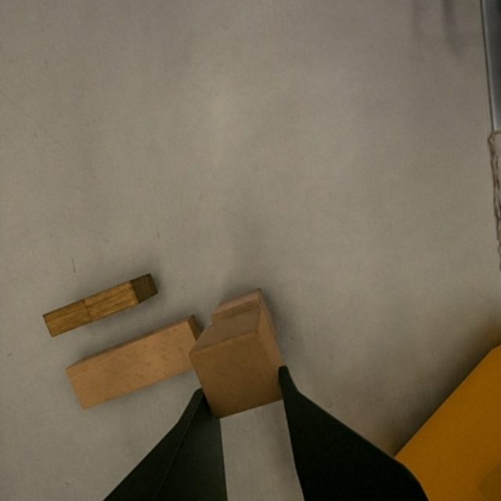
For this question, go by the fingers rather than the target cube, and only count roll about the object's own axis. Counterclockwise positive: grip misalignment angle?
+3°
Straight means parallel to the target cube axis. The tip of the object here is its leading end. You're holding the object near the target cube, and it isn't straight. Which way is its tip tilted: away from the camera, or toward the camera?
toward
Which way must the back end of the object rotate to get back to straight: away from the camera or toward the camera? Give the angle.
Toward the camera, 2°
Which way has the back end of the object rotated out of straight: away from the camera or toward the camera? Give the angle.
Away from the camera, 2°
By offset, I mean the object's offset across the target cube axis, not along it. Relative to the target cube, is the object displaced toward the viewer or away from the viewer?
Toward the viewer
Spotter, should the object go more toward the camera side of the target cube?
No
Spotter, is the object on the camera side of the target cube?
Yes
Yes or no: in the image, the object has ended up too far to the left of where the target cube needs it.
No
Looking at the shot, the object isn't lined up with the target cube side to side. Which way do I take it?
Left
